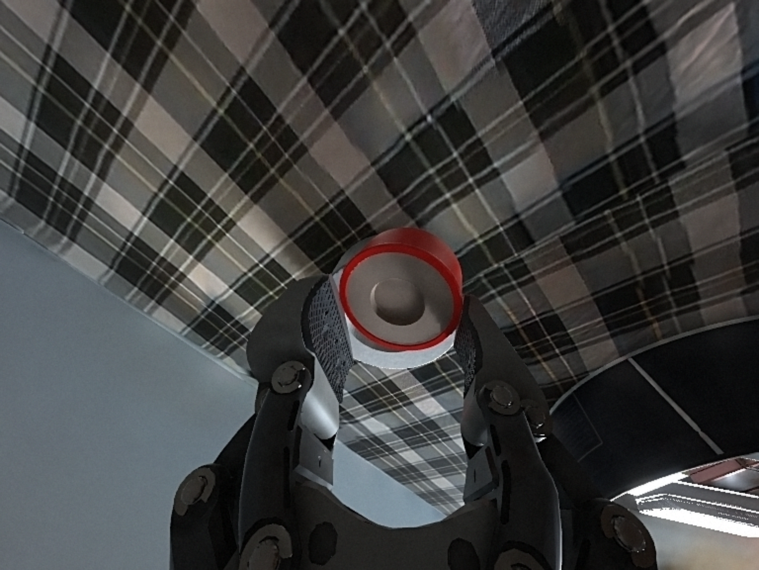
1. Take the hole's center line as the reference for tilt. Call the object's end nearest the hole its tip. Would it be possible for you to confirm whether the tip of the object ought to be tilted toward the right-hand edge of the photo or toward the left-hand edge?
It ought to be tilted toward the left-hand edge.
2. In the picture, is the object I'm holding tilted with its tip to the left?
No
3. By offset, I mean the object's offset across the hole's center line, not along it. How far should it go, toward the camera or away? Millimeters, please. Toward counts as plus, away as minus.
-32.6 mm
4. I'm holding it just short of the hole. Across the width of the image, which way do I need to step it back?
To the left.
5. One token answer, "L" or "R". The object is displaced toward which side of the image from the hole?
R
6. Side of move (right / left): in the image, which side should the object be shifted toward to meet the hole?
Left
